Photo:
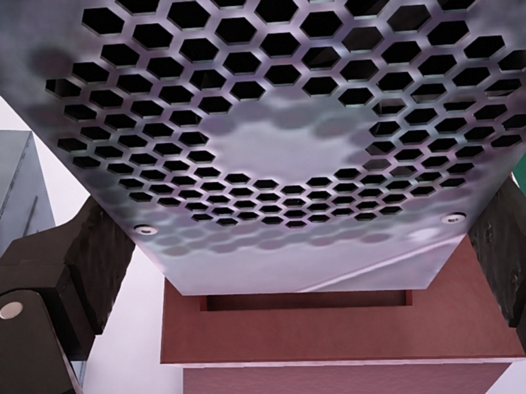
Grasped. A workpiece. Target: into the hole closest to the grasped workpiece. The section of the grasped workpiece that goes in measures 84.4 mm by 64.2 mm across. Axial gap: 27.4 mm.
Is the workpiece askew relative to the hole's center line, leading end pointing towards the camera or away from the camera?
Towards

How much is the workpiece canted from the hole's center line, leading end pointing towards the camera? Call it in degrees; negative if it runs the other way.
4.5

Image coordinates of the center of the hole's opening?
(301, 229)

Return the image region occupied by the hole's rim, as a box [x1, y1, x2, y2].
[198, 153, 414, 311]

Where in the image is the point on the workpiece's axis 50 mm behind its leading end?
(293, 135)

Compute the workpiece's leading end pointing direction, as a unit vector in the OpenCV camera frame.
[0.09, 0.42, 0.90]

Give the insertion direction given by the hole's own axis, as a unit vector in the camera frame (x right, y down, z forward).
[0.10, 0.35, 0.93]

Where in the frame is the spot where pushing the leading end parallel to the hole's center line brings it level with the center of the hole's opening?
(301, 229)
